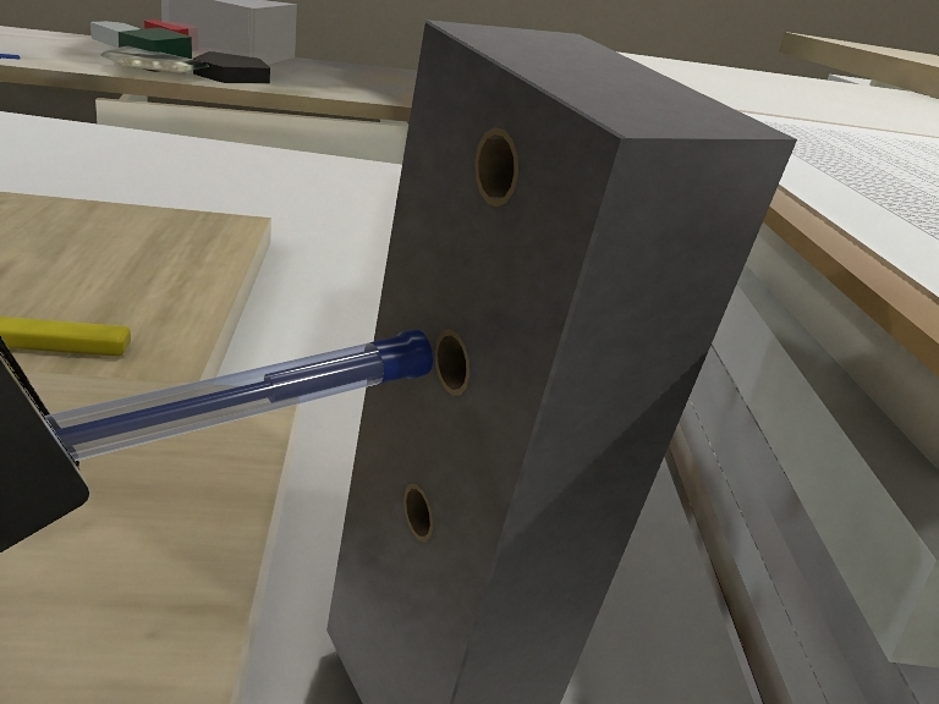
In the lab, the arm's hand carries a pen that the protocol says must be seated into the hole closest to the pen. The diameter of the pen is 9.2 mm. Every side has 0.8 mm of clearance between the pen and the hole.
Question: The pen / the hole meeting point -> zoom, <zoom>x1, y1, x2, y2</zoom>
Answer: <zoom>230, 190, 500, 460</zoom>
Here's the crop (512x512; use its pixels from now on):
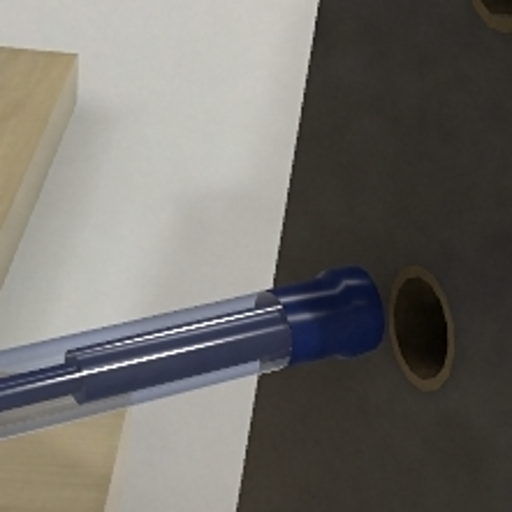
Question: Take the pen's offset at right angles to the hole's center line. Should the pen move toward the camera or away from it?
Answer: toward
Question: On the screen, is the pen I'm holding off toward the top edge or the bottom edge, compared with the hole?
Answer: top
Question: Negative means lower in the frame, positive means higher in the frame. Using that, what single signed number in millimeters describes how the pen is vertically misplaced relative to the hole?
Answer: +2.9 mm
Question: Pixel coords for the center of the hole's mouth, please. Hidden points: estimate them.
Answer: (420, 328)
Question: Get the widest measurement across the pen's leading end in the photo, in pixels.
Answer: 88
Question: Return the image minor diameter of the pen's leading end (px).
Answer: 42
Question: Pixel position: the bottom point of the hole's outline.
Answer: (428, 380)
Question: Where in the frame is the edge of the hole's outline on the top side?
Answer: (412, 276)
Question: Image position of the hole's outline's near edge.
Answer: (447, 324)
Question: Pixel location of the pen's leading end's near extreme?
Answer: (383, 304)
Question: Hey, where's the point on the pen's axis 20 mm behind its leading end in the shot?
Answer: (177, 352)
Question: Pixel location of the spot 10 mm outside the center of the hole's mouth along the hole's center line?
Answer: (332, 342)
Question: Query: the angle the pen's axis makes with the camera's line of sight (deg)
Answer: 62
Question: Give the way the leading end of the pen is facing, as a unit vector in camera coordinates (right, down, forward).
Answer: [0.83, -0.21, 0.52]
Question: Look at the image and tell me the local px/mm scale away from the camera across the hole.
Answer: 4.9
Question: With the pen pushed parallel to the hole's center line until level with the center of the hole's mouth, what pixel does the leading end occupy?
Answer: (410, 301)
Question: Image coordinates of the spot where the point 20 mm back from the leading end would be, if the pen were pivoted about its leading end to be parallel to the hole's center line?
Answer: (174, 335)
